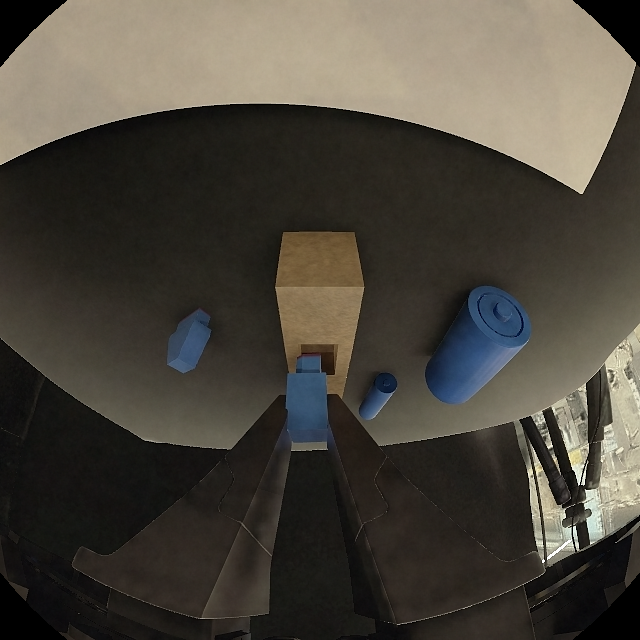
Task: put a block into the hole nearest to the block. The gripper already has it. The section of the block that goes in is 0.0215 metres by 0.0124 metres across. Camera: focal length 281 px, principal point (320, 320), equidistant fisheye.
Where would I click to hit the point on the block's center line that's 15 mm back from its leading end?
(309, 403)
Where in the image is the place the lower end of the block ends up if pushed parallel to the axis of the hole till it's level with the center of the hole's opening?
(309, 360)
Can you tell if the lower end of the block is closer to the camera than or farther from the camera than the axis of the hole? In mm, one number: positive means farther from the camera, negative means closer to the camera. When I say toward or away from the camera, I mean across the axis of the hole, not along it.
-1
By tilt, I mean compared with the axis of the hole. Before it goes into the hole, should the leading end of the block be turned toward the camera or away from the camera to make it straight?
away
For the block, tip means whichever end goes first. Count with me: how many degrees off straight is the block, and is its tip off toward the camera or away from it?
3 degrees, toward the camera.
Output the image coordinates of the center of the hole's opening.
(317, 361)
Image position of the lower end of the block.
(309, 364)
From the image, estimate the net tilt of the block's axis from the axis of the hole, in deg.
3
